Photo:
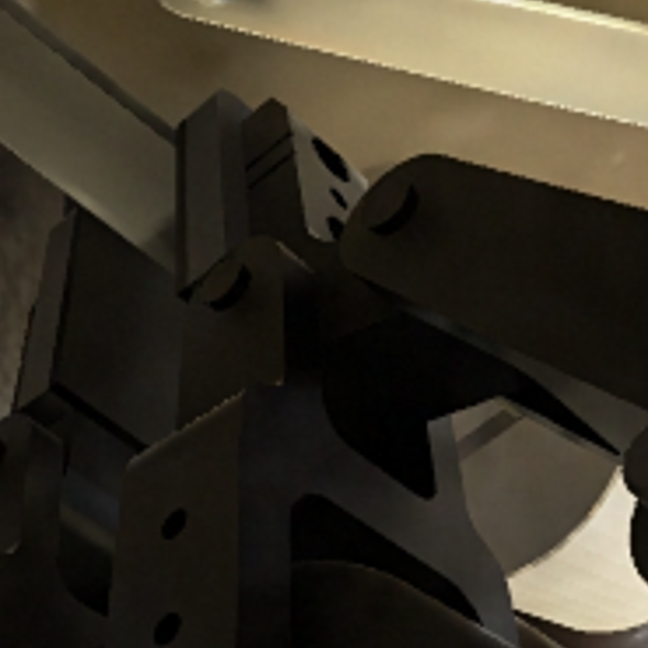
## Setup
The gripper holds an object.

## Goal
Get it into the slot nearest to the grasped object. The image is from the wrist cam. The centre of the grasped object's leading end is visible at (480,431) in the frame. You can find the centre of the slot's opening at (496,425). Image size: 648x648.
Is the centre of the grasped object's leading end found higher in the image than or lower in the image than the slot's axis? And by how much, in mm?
Lower, 2.0 mm

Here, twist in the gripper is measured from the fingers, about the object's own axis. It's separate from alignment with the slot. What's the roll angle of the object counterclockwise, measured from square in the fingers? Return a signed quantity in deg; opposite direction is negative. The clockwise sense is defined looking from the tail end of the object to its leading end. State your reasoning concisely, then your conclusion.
Across its leading end, its midline runs from (431,457) to (530,403)
Square in the fingers, that would run from (432,463) to (529,398)
So it's rolled about 6° clockwise
Answer: -6

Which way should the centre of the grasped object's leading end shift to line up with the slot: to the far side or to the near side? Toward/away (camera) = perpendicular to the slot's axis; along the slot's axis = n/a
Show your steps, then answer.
Leading end at (480,431), slot at (496,425)
Gap along the axis ≈ 6.7 mm
Pushed straight in, it lands at (506,444)
Its miss has a component of 17.9 px to the near side
Scale that way ≈ 4.47 px/mm
Offset = 17.9 / 4.47 = 4.0 mm
Answer: Far side
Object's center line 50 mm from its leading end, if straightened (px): (247,304)
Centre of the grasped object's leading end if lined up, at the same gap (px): (471,411)
